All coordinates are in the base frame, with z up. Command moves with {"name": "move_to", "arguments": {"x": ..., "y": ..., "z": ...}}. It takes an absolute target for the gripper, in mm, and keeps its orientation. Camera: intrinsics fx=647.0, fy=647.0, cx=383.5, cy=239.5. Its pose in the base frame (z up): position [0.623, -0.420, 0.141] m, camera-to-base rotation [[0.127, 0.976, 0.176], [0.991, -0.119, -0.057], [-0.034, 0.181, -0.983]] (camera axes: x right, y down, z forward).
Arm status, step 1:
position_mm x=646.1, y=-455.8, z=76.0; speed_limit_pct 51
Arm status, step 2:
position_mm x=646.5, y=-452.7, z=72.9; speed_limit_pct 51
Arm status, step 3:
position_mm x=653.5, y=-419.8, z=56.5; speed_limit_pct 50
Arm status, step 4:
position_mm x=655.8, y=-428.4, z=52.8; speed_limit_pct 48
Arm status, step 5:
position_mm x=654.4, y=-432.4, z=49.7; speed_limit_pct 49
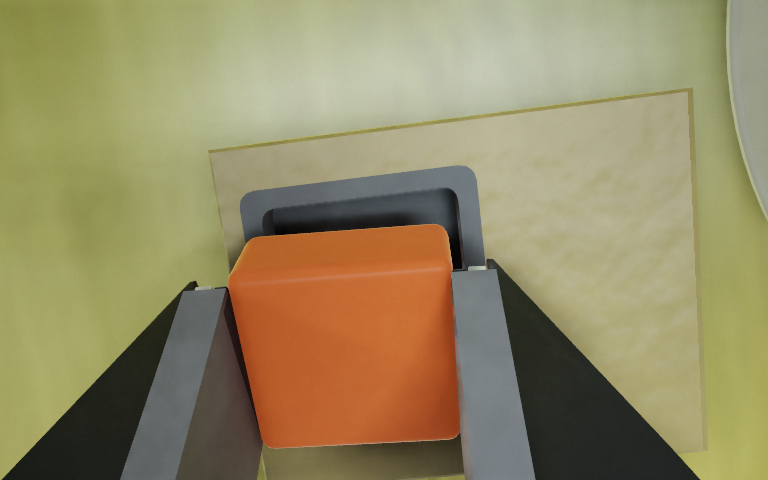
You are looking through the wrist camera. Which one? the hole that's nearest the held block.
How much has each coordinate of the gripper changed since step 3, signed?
x=0.9, y=-12.6, z=-6.8

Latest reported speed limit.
49%
